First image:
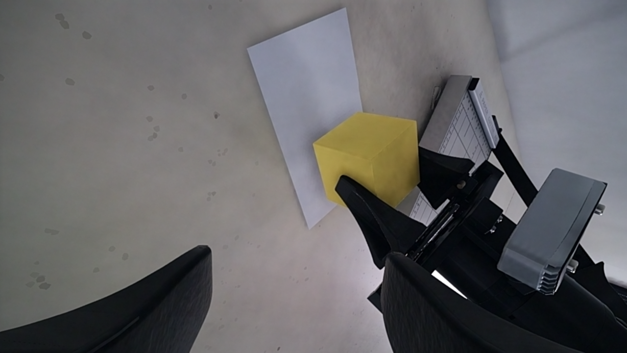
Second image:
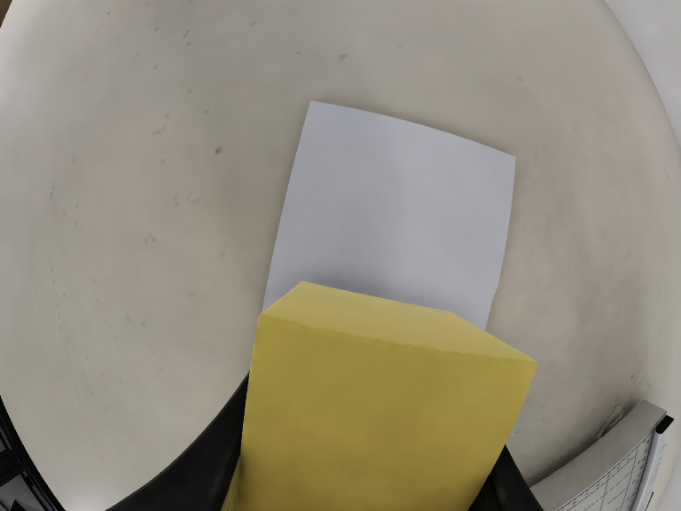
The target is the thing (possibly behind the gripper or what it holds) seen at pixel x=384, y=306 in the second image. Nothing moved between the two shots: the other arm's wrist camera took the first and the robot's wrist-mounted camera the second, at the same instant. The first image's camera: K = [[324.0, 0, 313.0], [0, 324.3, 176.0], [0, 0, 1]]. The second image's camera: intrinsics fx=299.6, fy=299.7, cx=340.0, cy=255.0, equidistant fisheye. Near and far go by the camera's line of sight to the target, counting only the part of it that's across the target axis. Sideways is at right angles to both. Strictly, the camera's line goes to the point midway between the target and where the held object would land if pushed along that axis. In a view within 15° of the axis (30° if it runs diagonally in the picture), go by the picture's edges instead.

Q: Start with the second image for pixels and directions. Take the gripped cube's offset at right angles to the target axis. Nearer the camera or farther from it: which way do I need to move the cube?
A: Nearer the camera.
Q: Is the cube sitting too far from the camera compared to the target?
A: Yes
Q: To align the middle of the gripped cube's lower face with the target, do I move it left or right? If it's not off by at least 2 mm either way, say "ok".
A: right
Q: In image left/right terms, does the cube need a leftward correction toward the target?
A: No
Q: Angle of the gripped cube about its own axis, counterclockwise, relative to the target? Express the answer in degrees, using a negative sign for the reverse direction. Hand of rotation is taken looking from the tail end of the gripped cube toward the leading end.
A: 0
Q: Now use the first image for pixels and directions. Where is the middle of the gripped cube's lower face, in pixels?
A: [342, 155]
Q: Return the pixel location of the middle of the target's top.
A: [326, 125]
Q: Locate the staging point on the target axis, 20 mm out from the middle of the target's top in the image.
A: [342, 129]
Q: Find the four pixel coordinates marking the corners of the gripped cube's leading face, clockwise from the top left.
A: [311, 143], [357, 111], [366, 165], [327, 199]
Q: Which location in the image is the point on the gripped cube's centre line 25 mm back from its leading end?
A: [364, 162]
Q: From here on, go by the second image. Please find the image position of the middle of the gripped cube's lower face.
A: [361, 369]
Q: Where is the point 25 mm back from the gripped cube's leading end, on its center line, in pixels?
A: [366, 399]
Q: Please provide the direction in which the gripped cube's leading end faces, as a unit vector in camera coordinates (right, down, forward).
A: [0.00, -0.02, 1.00]
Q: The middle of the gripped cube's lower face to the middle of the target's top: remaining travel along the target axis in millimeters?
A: 19.0 mm
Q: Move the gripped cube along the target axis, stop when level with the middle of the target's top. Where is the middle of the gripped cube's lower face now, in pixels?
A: [358, 353]
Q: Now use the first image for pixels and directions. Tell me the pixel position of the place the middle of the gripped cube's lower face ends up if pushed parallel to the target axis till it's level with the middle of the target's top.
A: [327, 151]
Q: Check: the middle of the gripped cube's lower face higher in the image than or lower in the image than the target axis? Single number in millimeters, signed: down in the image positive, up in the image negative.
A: 22.6
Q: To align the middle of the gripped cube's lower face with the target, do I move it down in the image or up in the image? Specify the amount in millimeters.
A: 22.6 mm up
